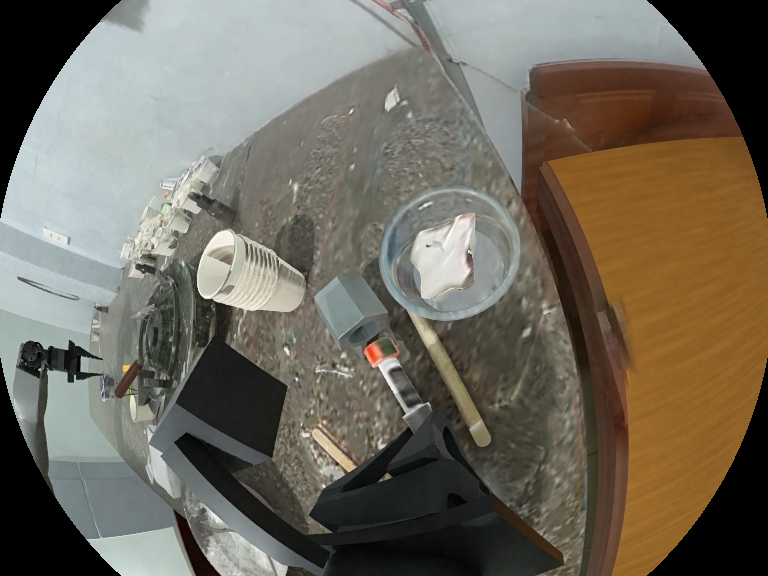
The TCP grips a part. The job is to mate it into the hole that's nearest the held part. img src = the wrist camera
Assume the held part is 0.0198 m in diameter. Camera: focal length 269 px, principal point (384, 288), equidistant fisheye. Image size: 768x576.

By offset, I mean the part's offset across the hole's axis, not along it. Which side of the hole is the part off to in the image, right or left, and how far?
Right, 2.7 mm
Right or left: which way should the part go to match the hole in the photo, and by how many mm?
Left, 2.7 mm
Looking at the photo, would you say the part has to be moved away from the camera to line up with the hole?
No
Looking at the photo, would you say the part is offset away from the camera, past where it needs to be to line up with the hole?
Yes
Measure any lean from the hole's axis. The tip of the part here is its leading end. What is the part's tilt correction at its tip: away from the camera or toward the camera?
The tip needs 5° away from the camera.
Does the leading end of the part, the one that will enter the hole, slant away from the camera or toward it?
toward
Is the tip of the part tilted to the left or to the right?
The tip is tilted to the right.
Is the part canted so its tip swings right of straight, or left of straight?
Right
